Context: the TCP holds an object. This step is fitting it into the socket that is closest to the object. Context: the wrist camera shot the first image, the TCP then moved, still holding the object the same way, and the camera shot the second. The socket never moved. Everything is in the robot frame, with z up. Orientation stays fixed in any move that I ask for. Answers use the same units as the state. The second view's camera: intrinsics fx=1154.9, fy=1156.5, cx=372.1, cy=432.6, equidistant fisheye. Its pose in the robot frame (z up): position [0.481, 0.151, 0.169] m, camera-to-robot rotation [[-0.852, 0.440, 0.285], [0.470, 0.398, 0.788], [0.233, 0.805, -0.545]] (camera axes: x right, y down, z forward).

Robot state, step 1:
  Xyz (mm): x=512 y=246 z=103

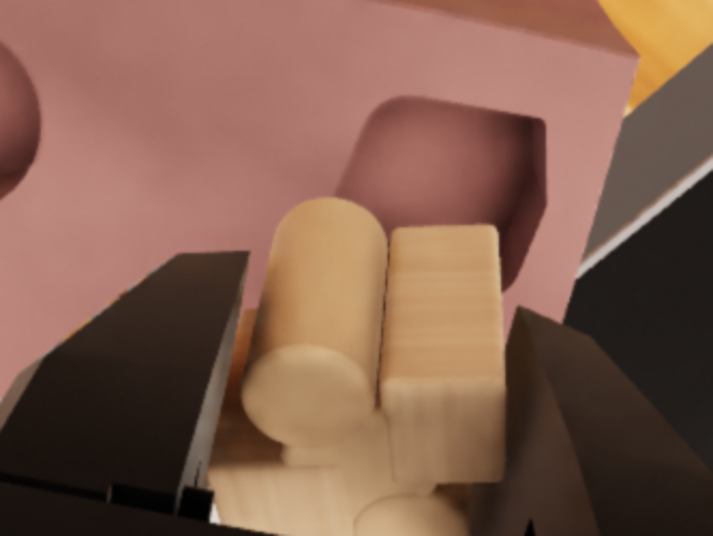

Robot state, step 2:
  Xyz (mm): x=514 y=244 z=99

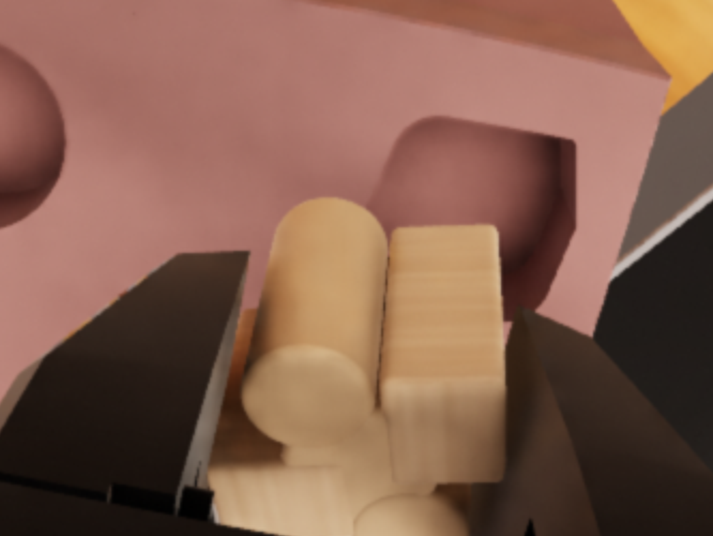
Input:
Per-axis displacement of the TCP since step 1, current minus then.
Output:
x=2 y=-2 z=-4
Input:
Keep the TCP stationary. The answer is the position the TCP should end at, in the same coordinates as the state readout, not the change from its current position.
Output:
x=514 y=244 z=99
